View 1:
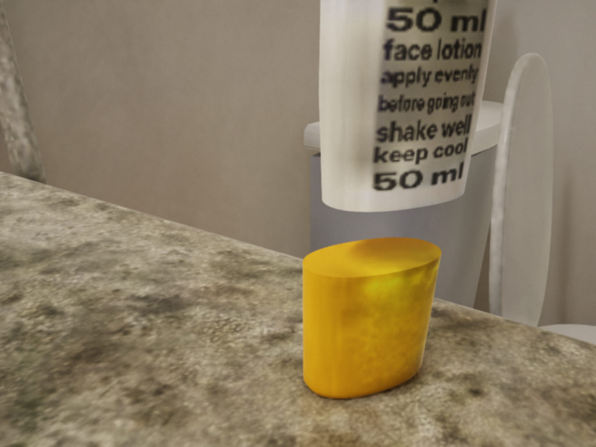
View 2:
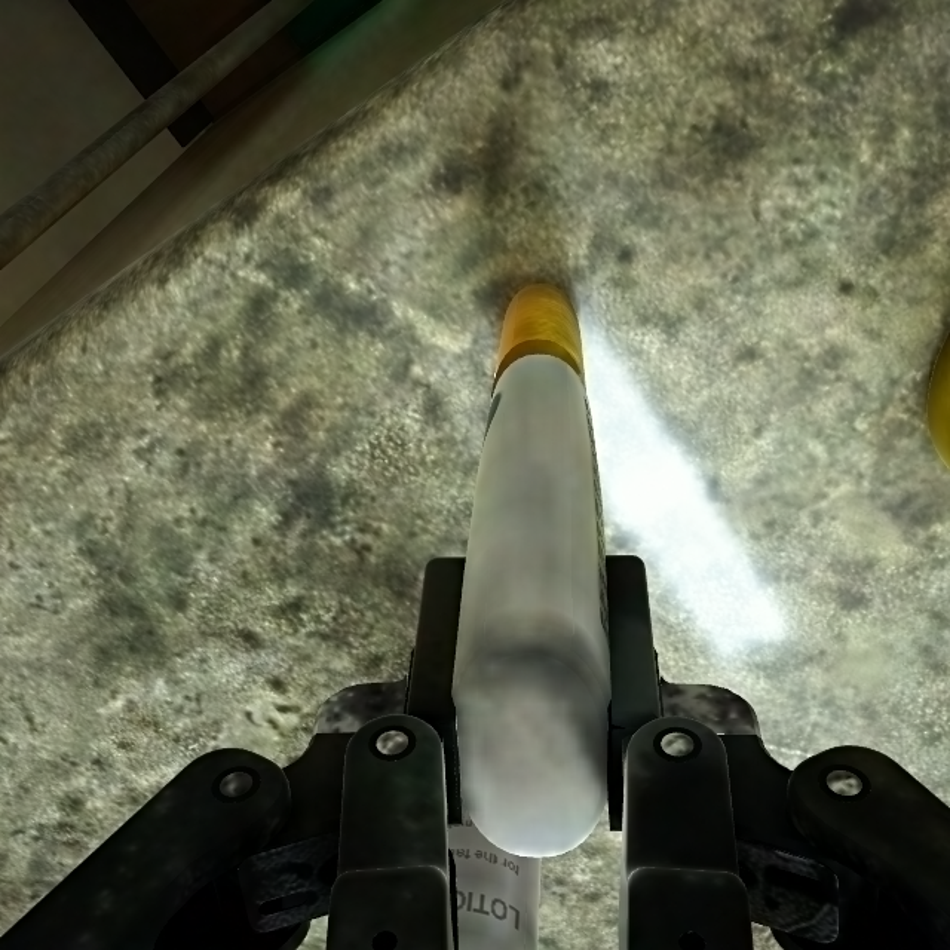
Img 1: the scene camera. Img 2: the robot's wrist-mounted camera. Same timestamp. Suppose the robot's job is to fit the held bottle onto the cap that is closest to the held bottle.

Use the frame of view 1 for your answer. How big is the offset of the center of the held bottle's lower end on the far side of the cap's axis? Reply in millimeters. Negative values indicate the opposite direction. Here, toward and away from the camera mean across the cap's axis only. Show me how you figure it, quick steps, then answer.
View 1: leading end at [395, 194], cap at [374, 255]
View 2: leading end at [541, 445], cap at [539, 425]
Let g be the gap along the axis, d the offset away from view 1's camera, and s the offset to the right in view 1
s ≈ 3.7 mm
In view 1 it looks 15.4 mm out along the axis: 0.92 g + 0.4 d - 0.01 s = 15.4
In view 2 it looks 0.4 mm across the axis (right is positive): -0.83 d + 0.55 s = 0.4
Solving: g = 15.9 mm, d = 2.0 mm
=> +2.0
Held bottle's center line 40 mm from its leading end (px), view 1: [409, 21]
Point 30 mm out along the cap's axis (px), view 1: [384, 138]
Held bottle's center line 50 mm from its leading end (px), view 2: [536, 607]
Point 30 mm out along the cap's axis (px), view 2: [537, 502]
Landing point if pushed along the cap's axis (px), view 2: [542, 407]
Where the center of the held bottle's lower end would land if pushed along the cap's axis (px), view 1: [389, 253]
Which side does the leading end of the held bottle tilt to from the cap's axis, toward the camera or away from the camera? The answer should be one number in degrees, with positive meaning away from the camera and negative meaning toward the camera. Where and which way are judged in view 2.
-1
